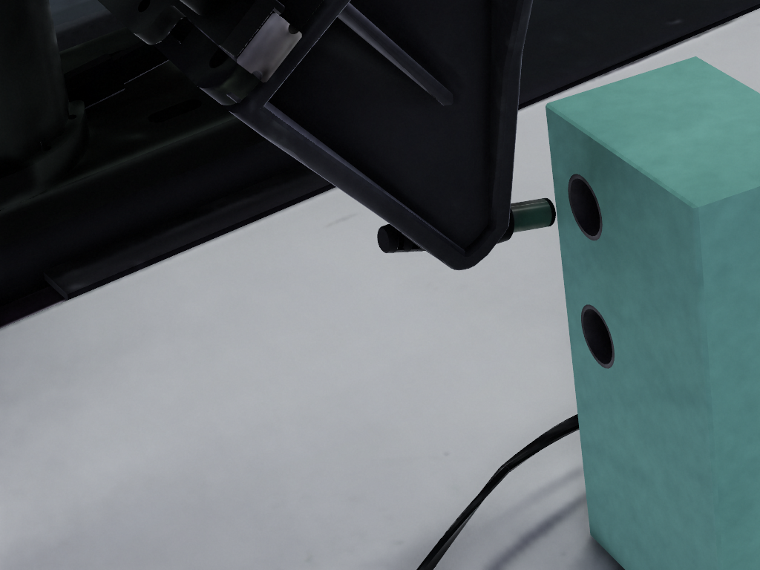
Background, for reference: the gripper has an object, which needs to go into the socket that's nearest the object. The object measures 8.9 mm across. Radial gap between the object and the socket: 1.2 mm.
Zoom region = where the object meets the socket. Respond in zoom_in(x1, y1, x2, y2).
zoom_in(470, 130, 610, 270)
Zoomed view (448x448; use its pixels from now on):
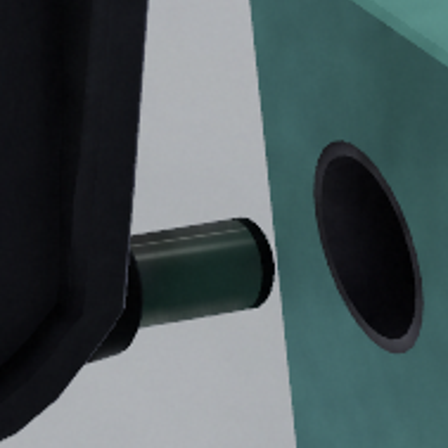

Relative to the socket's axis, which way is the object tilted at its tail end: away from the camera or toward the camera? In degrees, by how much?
toward, 10°

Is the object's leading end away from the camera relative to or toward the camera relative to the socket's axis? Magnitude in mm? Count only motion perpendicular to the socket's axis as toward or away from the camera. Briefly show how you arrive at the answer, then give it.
Leading end at (252, 262), socket at (367, 247)
Gap along the axis ≈ 5.8 mm
Pushed straight in, it lands at (337, 233)
Its miss has a component of 24.3 px away from the camera
Scale that way ≈ 6.67 px/mm
Offset = 24.3 / 6.67 = 3.6 mm
Final answer: away, 3.6 mm

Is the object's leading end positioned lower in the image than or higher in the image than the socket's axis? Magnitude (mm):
higher, 1.3 mm

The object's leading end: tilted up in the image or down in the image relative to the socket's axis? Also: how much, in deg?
down, 7°

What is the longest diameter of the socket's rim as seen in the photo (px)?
191 px

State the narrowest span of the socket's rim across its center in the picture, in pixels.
76 px

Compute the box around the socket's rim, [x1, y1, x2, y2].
[320, 155, 415, 339]

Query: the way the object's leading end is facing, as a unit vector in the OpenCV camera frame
[0.87, -0.16, 0.46]

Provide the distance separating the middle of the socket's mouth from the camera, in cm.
40.3 cm

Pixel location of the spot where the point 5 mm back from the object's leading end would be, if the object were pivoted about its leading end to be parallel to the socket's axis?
(178, 286)
